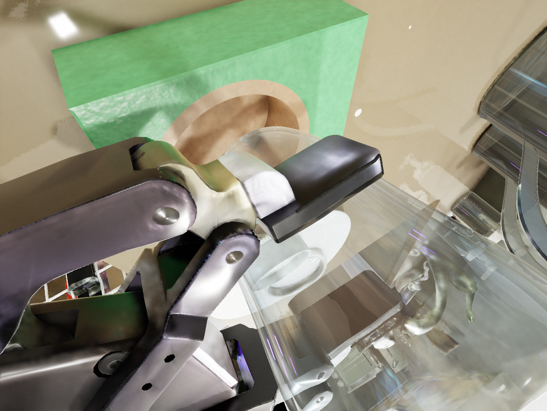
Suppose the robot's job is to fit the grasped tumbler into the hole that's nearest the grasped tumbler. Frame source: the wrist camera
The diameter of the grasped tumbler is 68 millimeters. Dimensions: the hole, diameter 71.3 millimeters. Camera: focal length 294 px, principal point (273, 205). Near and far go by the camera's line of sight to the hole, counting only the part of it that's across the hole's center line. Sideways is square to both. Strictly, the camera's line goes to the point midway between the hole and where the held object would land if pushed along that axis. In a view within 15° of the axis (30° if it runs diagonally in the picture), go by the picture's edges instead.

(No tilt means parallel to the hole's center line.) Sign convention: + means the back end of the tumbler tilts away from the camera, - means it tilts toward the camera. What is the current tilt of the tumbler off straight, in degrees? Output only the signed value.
-21
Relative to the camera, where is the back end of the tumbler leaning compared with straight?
Toward the camera
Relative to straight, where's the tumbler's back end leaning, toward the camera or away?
It's leaning toward the camera.
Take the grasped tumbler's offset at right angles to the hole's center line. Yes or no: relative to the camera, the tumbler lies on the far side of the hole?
Yes
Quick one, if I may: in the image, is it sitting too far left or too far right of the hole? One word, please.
right
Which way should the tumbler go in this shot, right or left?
It should go left.
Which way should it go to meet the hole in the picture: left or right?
Left
